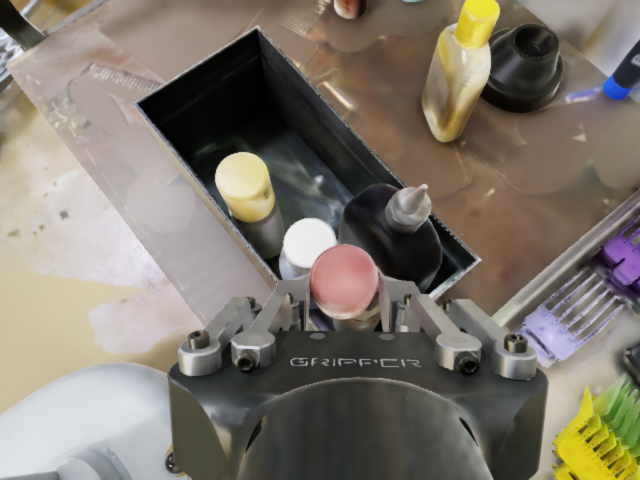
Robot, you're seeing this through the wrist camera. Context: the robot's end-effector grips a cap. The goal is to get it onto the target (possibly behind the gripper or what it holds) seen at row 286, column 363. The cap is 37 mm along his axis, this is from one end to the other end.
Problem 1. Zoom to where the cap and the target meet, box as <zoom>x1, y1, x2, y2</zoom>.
<zoom>280, 220, 430, 370</zoom>
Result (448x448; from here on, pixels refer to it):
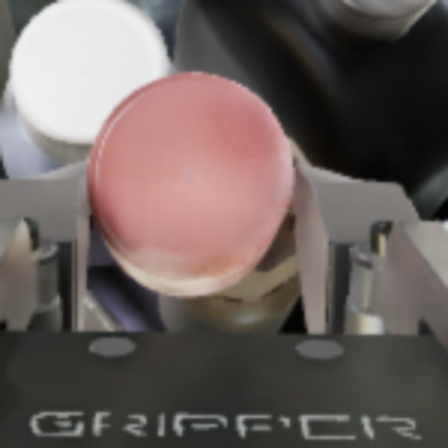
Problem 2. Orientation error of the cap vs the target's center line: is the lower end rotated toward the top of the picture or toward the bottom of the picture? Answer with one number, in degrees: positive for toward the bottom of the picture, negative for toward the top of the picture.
-5
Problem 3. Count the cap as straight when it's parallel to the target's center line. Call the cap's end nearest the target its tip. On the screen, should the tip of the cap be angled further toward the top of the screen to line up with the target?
No
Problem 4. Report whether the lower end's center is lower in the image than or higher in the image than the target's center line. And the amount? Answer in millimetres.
lower, 2.6 mm
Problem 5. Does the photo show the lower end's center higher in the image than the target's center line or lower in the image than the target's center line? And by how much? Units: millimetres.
lower, 2.6 mm
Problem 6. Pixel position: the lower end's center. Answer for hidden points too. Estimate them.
(188, 205)
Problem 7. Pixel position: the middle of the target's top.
(250, 198)
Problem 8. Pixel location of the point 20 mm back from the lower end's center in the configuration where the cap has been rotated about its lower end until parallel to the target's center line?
(192, 177)
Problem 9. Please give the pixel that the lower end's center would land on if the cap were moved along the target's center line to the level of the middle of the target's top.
(187, 212)
